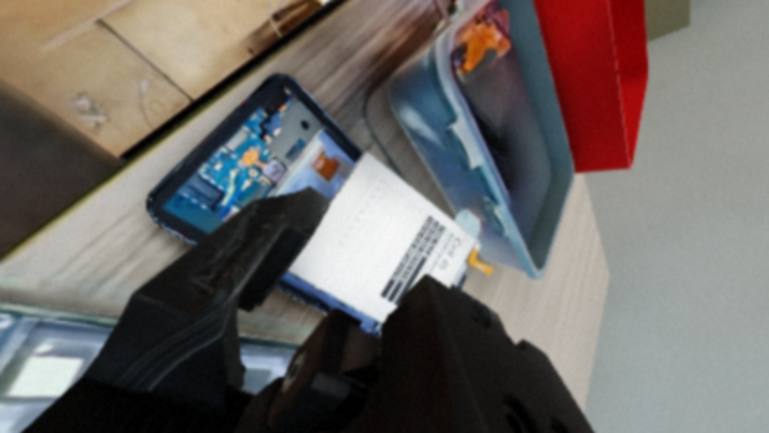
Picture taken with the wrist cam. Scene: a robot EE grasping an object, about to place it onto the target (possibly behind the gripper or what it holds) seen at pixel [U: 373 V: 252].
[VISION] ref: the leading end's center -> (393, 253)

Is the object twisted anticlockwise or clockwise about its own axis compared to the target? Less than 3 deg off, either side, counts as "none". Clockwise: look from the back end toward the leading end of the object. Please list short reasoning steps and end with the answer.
Across its leading end, its midline runs from (356, 311) to (427, 201)
Matched to the target, that would run from (355, 310) to (428, 201)
So it's rolled about 1° anticlockwise
Answer: none
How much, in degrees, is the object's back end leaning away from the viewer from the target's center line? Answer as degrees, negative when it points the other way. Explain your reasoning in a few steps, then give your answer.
Leading end at (393, 253)
10 mm back along its center line: (401, 255)
If it were straight, that would be at (408, 254)
The difference has a component of 6.1 px toward the viewer
At about 1.68 px/mm, that's 6.1 / 1.68 = 3.6 mm
Its back end leans asin(3.6 / 10) = 21° that way, so its leading end points away from the viewer
Answer: -21
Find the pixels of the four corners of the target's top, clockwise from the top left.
(126, 211), (282, 62), (469, 268), (429, 369)
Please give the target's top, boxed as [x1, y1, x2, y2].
[126, 62, 469, 369]
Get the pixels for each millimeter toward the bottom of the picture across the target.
1.9
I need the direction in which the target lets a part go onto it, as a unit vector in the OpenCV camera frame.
[-0.70, -0.03, 0.71]
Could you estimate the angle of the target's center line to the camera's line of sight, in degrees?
36 deg
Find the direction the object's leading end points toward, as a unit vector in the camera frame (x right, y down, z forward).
[-0.39, -0.04, 0.92]
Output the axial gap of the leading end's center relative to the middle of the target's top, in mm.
17.1 mm
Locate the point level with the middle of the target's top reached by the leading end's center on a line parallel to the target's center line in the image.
(372, 251)
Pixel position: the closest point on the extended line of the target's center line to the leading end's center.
(394, 254)
